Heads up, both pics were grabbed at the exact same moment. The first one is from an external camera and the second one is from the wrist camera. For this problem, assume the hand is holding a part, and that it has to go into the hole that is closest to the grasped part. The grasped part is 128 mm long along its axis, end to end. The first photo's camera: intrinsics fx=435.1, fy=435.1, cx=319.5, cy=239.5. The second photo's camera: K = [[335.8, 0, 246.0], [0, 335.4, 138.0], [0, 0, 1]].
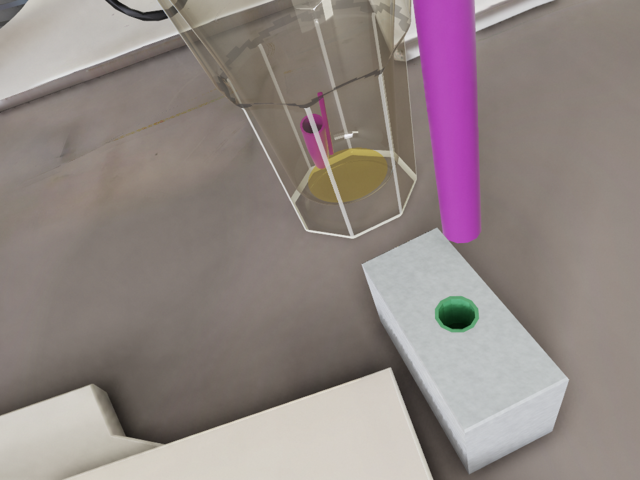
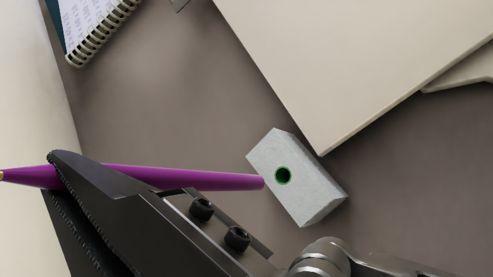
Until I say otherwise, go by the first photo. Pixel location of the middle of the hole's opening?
(456, 313)

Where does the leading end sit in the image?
(461, 228)

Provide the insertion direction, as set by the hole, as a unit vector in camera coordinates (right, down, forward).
[0.27, 0.65, 0.71]

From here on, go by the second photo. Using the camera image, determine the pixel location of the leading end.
(257, 182)

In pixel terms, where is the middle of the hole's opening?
(282, 175)

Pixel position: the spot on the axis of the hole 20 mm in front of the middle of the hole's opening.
(269, 175)

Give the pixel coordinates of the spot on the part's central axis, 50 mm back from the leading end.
(203, 181)

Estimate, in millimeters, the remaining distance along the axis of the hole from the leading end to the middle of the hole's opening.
30.4 mm

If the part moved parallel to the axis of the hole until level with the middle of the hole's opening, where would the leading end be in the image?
(280, 182)

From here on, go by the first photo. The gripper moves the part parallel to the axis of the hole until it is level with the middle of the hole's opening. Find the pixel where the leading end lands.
(465, 301)

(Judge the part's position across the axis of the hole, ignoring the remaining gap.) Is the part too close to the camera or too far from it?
Too far

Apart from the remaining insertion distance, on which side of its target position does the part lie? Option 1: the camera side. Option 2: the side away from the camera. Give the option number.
2

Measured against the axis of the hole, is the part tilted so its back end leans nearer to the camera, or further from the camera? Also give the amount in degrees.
nearer, 1.1°

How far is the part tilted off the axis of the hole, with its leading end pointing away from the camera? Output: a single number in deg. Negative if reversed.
1.1
